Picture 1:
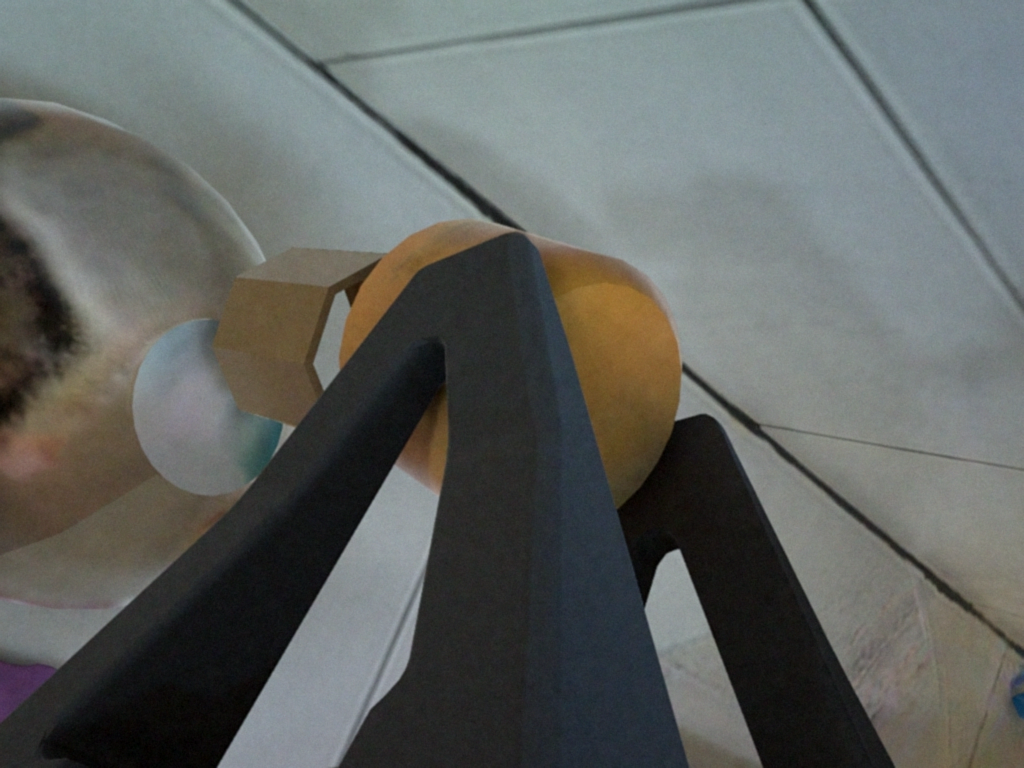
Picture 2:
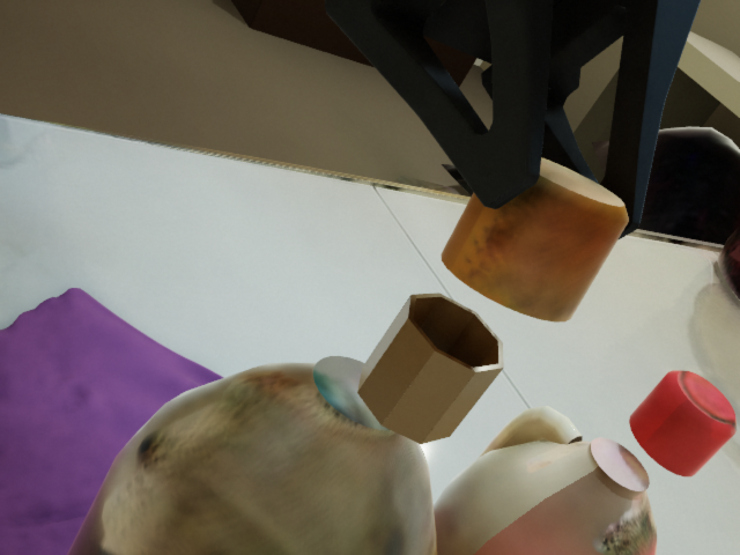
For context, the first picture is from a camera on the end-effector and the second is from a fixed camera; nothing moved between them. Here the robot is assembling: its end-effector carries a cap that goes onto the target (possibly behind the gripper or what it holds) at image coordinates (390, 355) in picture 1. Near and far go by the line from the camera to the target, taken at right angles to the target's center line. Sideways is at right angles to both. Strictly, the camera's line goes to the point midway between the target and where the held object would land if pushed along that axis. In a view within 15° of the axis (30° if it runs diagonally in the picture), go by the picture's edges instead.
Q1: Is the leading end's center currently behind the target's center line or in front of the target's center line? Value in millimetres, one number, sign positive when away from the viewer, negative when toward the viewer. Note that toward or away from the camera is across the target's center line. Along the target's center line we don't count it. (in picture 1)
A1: -2.8
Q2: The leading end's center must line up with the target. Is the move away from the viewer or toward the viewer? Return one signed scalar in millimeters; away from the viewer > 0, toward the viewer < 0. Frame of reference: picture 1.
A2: 2.8
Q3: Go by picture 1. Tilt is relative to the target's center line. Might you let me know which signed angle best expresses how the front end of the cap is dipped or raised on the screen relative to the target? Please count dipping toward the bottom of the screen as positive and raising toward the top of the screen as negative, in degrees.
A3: -11°
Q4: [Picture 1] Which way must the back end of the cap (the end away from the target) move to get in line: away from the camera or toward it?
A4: Away from the camera
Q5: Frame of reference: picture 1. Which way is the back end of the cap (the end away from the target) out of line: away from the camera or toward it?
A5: Toward it
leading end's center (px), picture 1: x=454, y=348
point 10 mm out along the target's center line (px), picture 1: x=434, y=362
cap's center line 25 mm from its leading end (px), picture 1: x=573, y=409
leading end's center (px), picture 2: x=506, y=284
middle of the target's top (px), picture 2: x=456, y=330
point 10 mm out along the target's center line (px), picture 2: x=478, y=300
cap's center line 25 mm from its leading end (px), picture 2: x=554, y=189
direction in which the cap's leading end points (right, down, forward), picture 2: [-0.38, 0.86, 0.33]
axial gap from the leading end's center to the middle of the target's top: 16.9 mm
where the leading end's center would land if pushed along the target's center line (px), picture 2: x=469, y=334
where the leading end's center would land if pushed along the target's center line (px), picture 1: x=377, y=336
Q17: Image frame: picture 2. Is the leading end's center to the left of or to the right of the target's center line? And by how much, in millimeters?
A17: right, 3.0 mm
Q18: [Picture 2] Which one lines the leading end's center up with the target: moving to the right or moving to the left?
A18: left
